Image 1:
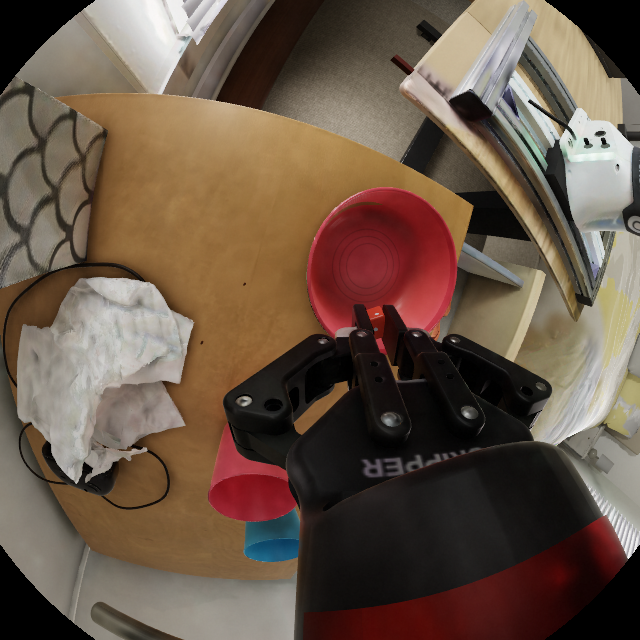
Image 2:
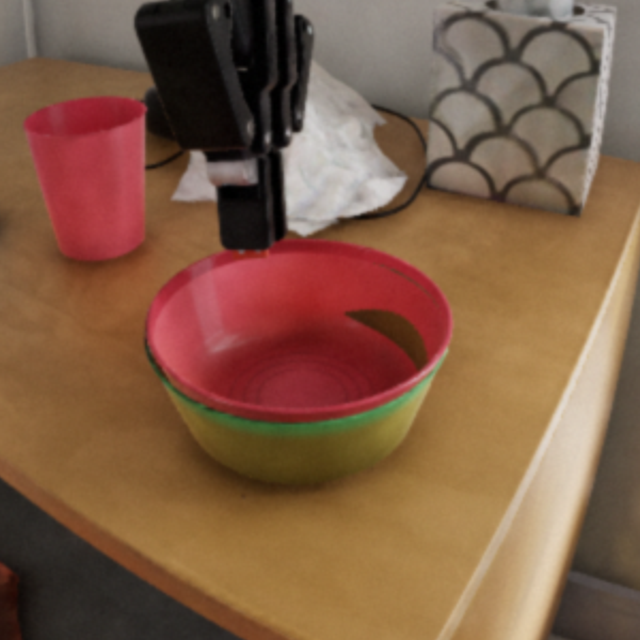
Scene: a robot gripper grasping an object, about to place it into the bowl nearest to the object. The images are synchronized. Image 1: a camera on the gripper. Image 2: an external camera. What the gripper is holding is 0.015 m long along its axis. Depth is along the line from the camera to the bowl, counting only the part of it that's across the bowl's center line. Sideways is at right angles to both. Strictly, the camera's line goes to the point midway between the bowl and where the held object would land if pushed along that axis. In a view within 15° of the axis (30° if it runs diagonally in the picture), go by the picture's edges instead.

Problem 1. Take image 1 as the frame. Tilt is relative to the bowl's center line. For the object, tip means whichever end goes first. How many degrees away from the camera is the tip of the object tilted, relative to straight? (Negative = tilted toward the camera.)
10°
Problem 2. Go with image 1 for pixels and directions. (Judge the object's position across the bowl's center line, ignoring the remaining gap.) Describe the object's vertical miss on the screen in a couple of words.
Too far down
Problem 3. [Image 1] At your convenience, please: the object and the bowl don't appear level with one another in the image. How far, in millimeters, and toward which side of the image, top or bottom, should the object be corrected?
Toward the top, 33 mm
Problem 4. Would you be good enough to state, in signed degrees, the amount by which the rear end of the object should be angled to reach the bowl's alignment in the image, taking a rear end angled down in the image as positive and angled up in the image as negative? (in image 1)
-12°
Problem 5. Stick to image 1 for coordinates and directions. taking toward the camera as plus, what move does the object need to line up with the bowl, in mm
-5 mm
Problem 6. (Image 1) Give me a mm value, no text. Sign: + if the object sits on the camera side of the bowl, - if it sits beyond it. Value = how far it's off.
5
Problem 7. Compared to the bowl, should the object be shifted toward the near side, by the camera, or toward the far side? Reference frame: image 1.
Toward the far side, 5 mm.
